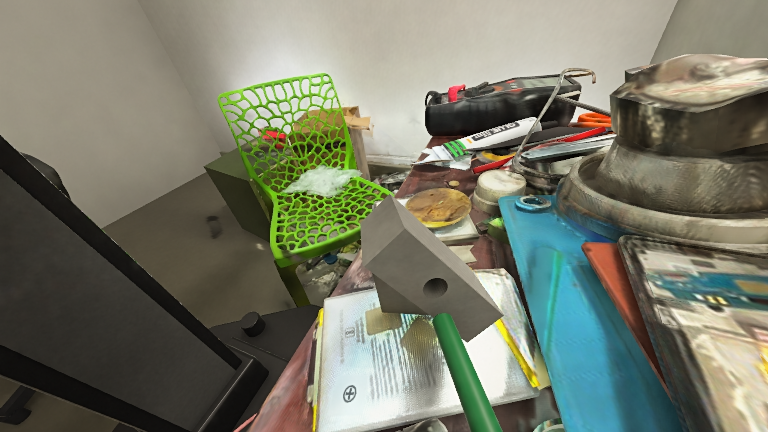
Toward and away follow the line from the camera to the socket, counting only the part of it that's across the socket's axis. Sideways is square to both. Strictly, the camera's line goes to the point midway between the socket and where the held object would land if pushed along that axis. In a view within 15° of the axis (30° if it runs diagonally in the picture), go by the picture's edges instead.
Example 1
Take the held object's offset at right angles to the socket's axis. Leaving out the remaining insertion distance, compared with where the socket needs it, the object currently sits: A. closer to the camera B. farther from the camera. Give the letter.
B

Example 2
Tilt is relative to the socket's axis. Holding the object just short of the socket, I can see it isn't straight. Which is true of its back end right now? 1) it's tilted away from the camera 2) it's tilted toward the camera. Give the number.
1
